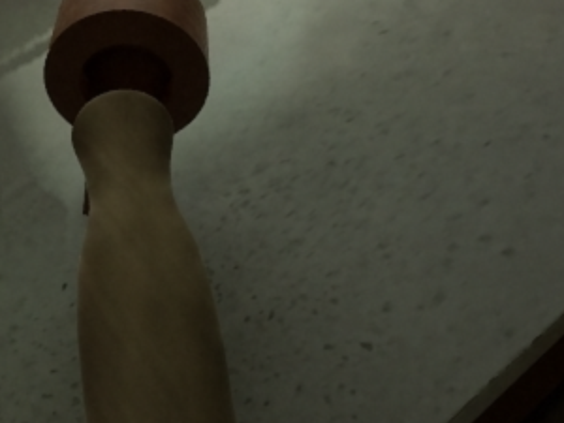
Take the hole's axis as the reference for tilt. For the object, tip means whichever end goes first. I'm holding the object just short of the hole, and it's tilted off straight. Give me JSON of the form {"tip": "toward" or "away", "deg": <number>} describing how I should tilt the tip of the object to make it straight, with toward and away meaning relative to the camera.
{"tip": "toward", "deg": 3}
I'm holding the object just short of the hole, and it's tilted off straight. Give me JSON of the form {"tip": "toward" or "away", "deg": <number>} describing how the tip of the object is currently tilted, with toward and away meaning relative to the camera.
{"tip": "away", "deg": 3}
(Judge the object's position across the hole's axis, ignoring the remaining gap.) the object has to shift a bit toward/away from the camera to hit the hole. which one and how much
away, 2.4 mm
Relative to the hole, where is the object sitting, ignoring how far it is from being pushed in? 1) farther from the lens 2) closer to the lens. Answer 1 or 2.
2
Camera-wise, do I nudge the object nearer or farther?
farther
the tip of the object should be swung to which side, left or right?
right
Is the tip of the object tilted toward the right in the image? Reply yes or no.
no
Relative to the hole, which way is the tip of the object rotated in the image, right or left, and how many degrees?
Left, 8 degrees
